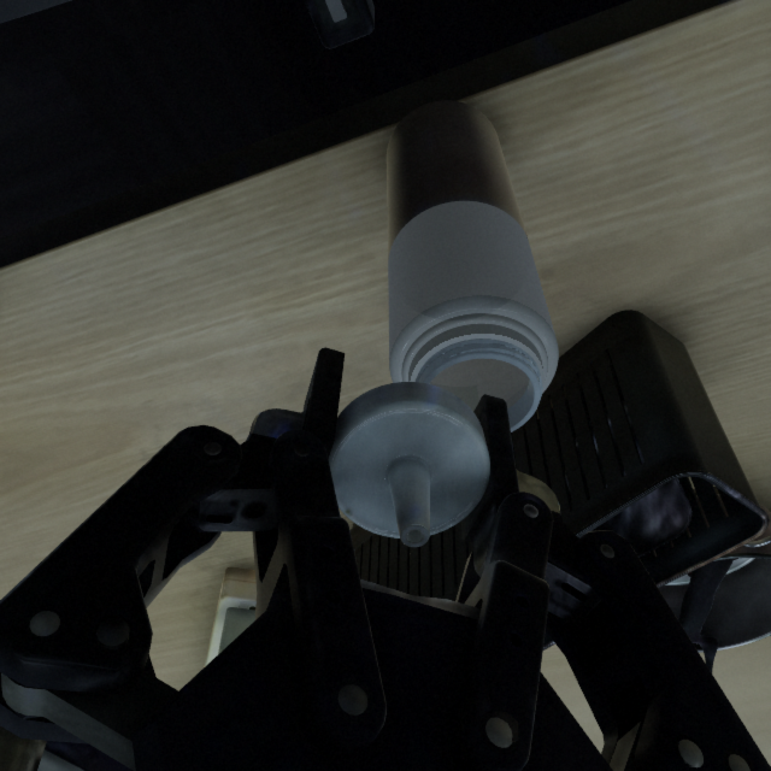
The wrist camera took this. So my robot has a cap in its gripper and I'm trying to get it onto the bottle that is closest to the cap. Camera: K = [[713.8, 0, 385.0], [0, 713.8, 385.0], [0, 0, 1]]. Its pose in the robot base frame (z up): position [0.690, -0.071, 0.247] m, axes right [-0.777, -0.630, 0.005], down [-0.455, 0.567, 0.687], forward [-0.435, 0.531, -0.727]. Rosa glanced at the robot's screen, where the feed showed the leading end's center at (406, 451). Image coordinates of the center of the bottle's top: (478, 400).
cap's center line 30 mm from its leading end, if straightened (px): (409, 553)
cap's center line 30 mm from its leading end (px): (414, 525)
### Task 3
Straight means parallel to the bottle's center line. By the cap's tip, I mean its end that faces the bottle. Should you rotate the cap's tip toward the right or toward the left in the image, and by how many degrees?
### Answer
Toward the right, 3°
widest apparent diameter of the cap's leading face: 158 px
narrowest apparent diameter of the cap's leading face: 133 px
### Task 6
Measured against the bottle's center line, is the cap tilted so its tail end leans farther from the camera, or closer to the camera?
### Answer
closer
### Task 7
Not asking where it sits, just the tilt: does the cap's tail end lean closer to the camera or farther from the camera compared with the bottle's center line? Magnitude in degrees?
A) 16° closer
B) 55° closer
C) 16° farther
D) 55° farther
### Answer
A
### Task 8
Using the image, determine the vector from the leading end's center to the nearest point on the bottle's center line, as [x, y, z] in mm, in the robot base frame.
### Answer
[-16.3, -12.1, 0.0]
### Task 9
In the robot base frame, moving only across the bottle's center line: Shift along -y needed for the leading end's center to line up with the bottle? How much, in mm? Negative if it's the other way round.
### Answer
12
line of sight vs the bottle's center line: 45°
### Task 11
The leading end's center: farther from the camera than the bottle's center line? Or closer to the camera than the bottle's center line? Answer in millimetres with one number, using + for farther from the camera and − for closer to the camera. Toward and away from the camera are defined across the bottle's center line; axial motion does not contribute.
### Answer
-3
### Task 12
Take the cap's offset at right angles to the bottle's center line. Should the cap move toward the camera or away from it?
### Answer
away
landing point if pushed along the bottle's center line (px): (404, 398)
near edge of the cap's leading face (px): (396, 381)
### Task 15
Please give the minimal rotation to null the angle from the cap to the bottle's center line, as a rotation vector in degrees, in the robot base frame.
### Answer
[-14, -9, 0]
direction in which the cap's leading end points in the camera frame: [-0.03, -0.45, 0.89]
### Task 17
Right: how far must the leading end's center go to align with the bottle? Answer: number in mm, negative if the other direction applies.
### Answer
20
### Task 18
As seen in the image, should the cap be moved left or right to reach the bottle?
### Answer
Right
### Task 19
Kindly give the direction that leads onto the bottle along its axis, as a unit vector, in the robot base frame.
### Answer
[0.00, 0.00, -1.00]
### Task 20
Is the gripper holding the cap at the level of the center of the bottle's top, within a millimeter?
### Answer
no
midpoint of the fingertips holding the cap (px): (404, 393)
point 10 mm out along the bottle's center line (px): (482, 427)
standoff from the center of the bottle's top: 19 mm
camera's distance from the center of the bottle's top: 19.7 cm
